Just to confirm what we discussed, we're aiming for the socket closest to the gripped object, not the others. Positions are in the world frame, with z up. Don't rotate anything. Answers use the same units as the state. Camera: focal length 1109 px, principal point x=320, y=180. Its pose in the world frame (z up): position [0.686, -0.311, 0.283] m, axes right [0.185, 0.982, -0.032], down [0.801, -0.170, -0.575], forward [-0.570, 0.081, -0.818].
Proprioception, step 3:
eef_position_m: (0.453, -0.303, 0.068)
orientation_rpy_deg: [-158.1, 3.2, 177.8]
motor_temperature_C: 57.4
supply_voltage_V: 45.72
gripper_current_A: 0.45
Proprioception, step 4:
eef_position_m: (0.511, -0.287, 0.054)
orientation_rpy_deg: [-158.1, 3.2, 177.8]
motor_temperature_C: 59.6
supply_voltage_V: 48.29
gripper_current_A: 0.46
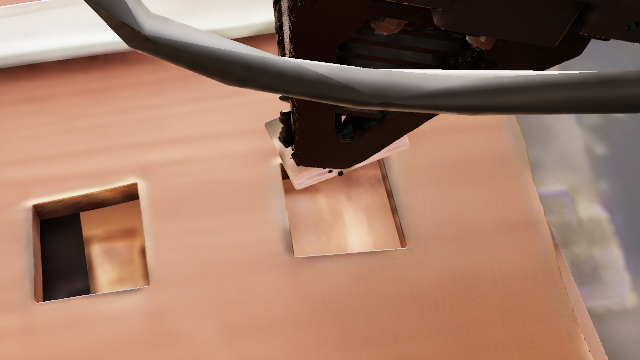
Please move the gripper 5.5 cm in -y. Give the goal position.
(0.511, -0.342, 0.054)

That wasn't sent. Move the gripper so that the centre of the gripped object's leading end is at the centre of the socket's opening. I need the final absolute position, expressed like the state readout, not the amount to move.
(0.511, -0.288, 0.026)

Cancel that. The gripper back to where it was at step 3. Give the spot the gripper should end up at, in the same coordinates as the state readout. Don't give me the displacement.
(0.453, -0.303, 0.068)
